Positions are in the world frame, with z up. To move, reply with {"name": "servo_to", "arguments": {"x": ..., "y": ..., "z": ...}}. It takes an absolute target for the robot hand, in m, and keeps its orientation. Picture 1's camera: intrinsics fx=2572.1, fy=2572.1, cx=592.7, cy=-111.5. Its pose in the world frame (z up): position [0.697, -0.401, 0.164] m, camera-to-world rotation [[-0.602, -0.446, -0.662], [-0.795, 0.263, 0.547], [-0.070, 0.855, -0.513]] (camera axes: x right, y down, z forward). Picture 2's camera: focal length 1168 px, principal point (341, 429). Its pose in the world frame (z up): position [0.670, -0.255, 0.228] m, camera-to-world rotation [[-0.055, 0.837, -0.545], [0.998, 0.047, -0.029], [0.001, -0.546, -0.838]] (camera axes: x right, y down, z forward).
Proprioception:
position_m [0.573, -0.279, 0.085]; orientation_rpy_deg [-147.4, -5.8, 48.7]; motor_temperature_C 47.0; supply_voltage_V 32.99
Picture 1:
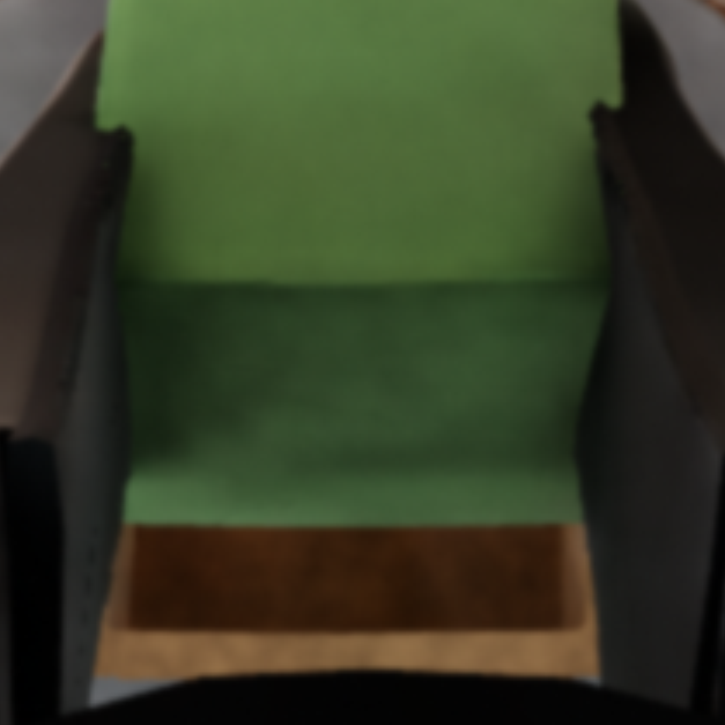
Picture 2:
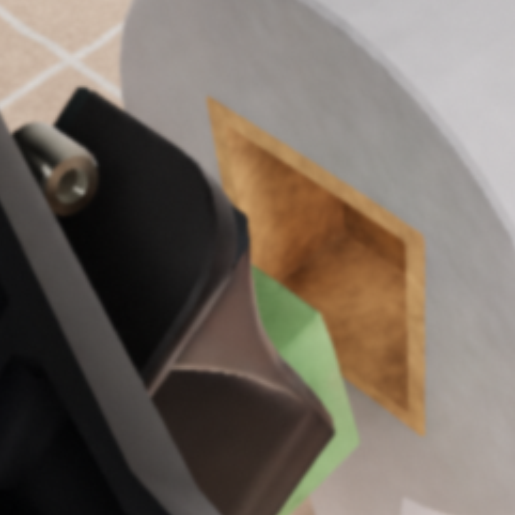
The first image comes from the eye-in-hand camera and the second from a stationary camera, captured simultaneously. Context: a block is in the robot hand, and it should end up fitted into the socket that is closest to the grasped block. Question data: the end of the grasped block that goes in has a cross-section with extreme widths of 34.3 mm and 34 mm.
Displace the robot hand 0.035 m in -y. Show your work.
Now at [0.573, -0.279, 0.085]
Move by [0.000, -0.035, 0.000]
x: 0.573 + 0.000 = 0.573
y: -0.279 - 0.035 = -0.314
z: 0.085 + 0.000 = 0.085
Answer: {"name": "servo_to", "arguments": {"x": 0.573, "y": -0.314, "z": 0.085}}
